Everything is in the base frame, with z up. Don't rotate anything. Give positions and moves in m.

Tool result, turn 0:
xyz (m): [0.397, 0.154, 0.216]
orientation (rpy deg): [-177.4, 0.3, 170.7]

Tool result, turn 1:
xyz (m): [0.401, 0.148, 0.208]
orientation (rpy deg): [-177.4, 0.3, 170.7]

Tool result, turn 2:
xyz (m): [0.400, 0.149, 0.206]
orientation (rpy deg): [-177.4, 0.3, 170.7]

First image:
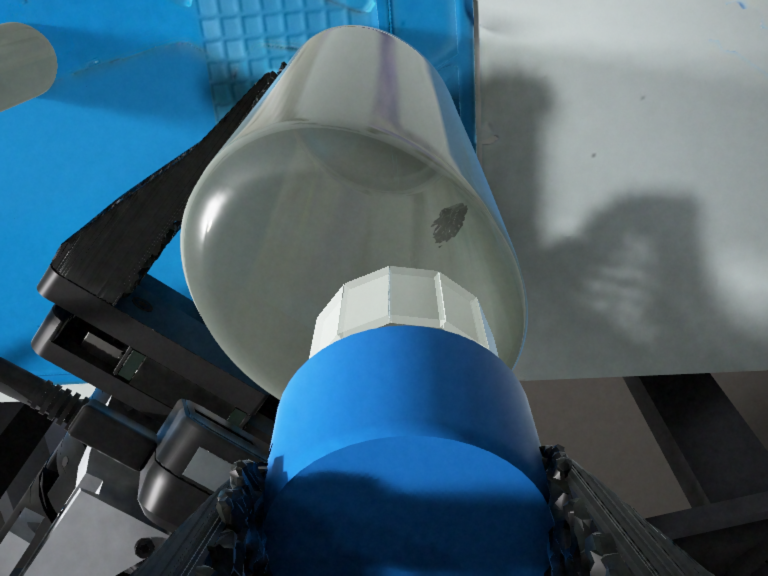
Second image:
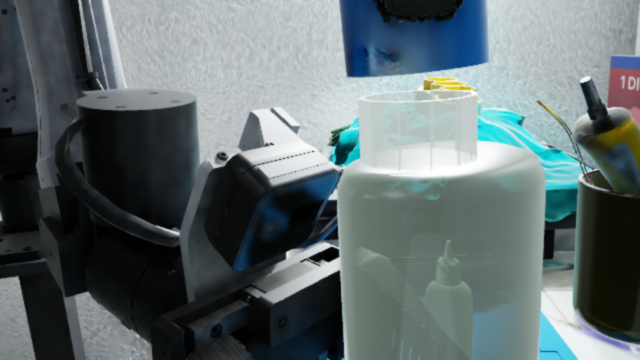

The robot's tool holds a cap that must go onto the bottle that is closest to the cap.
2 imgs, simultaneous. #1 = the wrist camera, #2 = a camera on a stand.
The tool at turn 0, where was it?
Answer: [0.397, 0.154, 0.216]

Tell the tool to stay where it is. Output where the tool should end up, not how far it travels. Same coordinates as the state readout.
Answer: [0.400, 0.149, 0.206]
